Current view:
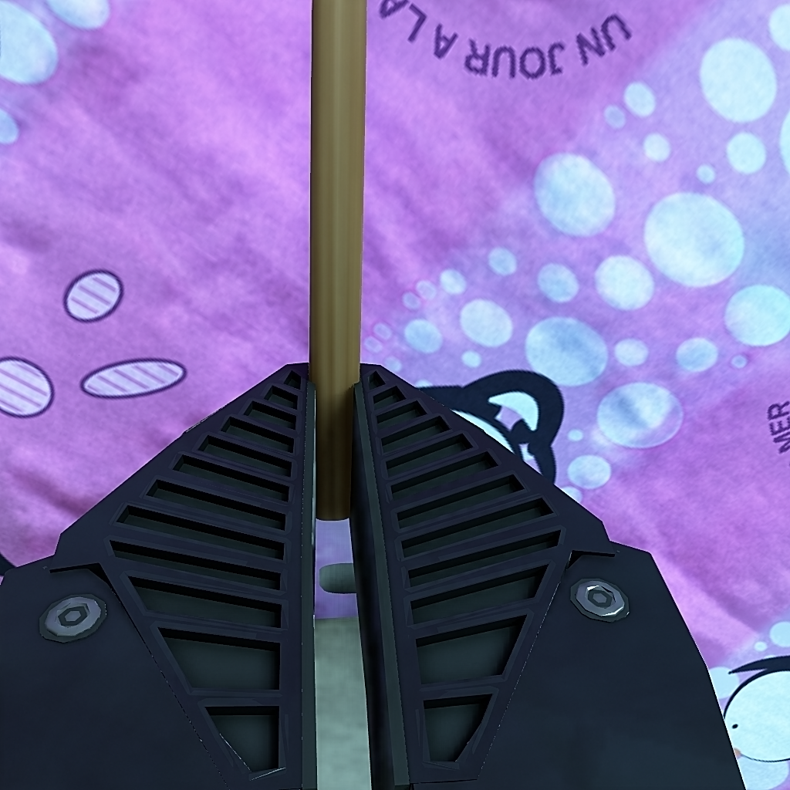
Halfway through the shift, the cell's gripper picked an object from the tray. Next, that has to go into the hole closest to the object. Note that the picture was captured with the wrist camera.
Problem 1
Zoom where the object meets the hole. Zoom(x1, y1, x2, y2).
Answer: zoom(200, 350, 470, 620)
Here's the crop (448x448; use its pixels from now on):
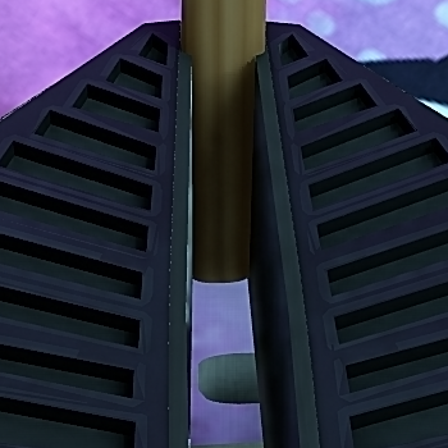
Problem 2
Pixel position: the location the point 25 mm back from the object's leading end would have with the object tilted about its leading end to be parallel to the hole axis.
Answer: [221, 39]
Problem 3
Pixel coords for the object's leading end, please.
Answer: [220, 272]
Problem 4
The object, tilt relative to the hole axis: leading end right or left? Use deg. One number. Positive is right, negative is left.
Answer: 0
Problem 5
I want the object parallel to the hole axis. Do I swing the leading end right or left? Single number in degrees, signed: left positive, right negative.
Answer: 0
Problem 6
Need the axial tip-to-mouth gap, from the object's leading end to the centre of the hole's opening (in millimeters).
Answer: 12.6 mm
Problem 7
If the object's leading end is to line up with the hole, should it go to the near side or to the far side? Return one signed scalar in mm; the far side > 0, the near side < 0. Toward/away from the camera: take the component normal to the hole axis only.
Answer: -0.4
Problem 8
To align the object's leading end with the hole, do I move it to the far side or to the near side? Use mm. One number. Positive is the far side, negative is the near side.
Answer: -0.4
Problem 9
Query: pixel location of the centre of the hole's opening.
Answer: [248, 377]
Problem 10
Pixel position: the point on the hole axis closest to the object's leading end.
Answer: [249, 275]
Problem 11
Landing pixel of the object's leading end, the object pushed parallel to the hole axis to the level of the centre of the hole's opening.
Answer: [219, 375]
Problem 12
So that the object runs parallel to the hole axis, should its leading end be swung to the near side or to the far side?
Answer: near side
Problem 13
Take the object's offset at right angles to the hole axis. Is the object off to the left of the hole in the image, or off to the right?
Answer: It's off to the left.
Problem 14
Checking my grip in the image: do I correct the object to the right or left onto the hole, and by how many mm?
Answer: Right, 2.9 mm
